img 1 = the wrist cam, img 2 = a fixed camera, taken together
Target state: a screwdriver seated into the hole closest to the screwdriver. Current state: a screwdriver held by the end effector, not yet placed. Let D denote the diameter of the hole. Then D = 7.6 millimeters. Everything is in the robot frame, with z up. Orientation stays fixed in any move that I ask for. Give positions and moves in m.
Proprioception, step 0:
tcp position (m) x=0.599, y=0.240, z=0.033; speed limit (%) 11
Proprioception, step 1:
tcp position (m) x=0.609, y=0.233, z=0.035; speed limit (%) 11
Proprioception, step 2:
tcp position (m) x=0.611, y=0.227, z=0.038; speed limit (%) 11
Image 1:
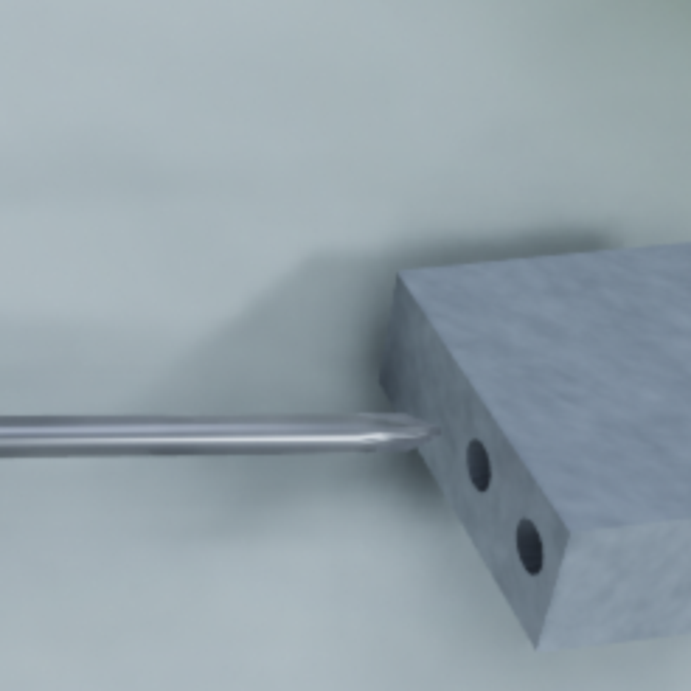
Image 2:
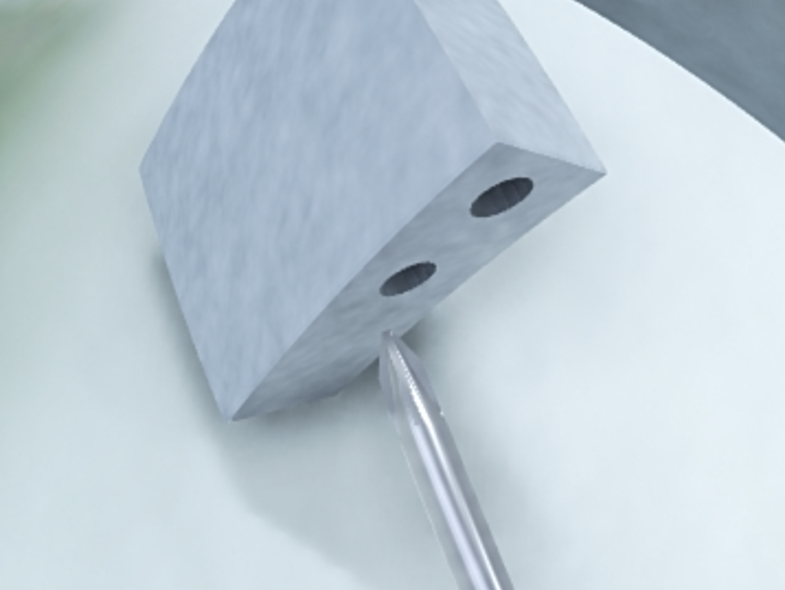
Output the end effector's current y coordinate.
0.227 m
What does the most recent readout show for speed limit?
11%
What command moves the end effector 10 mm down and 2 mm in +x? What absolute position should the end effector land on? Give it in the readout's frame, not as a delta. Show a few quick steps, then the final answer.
Now at x=0.611, y=0.227, z=0.038
Move by x=0.002, y=0.000, z=-0.010
x: 0.611 + 0.002 = 0.613
y: 0.227 + 0.000 = 0.227
z: 0.038 - 0.010 = 0.028
Final answer: x=0.613, y=0.227, z=0.028
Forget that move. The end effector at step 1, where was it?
x=0.609, y=0.233, z=0.035
